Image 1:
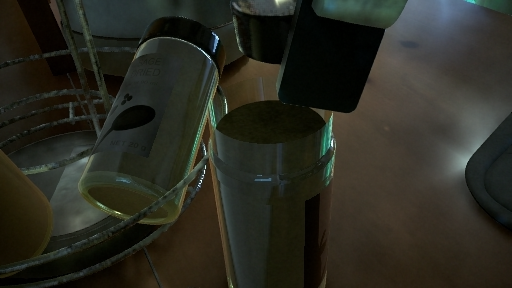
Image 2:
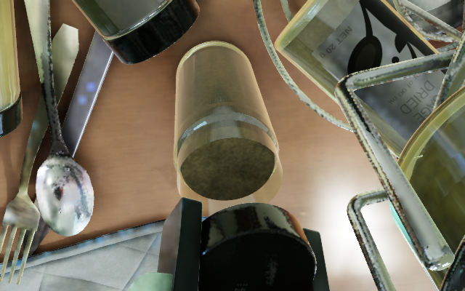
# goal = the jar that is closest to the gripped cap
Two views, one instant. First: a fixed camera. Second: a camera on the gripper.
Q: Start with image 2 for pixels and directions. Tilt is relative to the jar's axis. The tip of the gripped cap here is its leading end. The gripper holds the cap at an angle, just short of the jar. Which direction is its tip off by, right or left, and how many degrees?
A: Left, 5 degrees
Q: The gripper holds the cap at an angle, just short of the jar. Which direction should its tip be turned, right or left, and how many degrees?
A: Right, 5 degrees
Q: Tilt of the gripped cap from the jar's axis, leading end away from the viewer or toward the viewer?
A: Away
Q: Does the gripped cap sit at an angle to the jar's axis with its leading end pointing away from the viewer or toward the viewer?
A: Away
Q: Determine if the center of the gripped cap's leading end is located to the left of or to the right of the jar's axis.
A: Right
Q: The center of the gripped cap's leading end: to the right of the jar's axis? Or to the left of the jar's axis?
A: Right
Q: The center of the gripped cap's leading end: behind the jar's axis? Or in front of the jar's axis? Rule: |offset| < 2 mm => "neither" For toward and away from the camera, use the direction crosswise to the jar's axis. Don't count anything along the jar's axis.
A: Behind
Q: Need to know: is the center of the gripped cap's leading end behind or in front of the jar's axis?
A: Behind
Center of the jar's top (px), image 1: [270, 129]
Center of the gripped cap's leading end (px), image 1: [308, 31]
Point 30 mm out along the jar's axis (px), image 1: [267, 44]
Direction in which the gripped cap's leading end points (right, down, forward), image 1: [0.18, 0.80, 0.58]
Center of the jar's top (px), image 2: [228, 166]
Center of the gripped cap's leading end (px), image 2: [244, 251]
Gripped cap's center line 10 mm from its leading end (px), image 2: [250, 272]
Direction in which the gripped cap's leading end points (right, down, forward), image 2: [-0.18, -0.49, 0.85]
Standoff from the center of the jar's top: 28.9 mm
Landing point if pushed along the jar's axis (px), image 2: [235, 195]
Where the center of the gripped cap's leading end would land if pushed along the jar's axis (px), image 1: [306, 111]
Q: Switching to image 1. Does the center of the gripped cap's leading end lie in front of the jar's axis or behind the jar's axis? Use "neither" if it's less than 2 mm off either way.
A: Behind
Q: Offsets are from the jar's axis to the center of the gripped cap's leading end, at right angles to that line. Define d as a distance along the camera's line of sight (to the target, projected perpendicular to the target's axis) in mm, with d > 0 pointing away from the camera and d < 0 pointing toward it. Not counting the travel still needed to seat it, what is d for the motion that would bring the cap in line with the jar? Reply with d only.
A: -10.8
